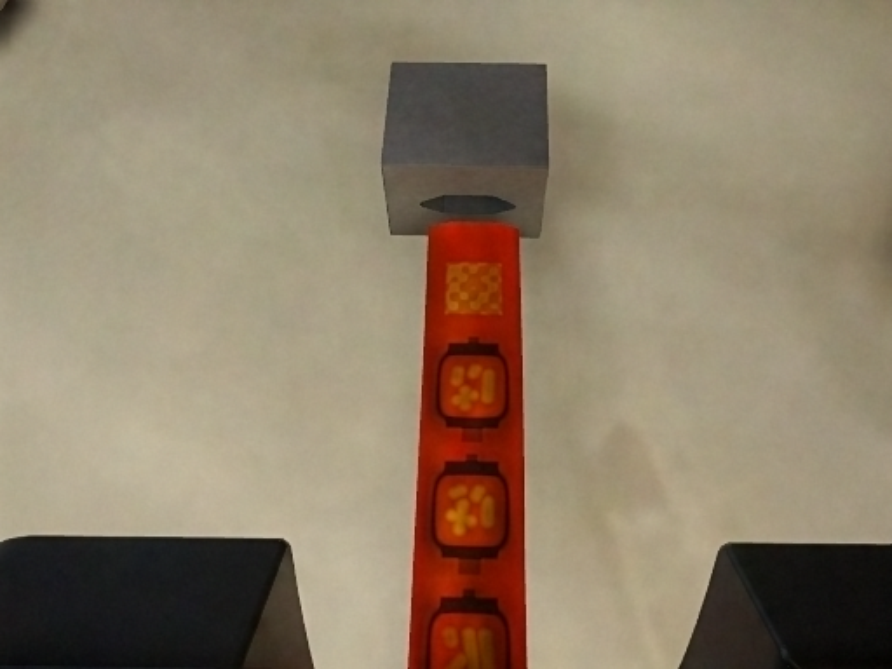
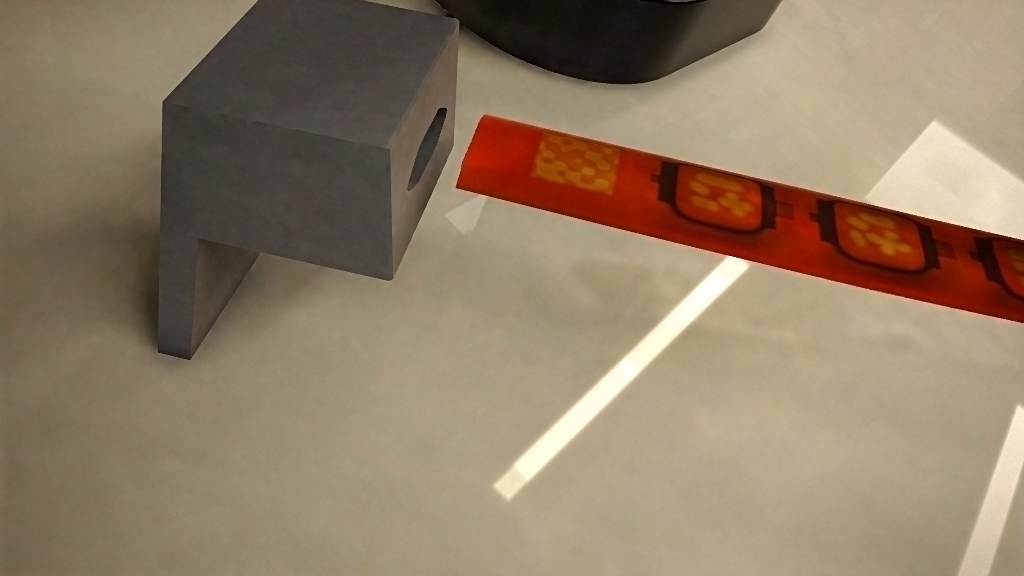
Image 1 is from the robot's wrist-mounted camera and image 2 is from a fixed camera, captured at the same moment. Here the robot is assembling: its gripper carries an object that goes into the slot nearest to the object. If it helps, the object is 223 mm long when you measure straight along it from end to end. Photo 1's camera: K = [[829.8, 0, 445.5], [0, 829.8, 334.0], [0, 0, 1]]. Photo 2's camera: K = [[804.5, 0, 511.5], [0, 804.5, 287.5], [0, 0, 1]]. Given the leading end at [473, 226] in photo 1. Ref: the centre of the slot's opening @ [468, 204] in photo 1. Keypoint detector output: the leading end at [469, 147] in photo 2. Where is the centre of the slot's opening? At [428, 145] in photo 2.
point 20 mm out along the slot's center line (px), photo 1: [465, 271]
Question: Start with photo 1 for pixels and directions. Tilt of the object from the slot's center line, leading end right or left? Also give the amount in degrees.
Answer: 1° left
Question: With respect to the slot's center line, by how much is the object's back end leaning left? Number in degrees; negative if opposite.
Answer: -1
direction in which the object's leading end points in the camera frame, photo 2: [-0.97, -0.24, 0.03]
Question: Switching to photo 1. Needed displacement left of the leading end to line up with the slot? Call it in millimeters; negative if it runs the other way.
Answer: 1.6
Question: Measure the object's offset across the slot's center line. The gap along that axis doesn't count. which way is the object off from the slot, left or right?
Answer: right
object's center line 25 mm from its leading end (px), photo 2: [609, 180]
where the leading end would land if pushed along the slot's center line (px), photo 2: [431, 139]
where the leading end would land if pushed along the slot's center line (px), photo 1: [474, 204]
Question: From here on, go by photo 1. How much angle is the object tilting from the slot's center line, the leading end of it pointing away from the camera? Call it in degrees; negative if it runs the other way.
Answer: -3
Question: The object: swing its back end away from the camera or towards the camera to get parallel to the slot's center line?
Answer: towards
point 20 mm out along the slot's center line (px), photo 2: [541, 169]
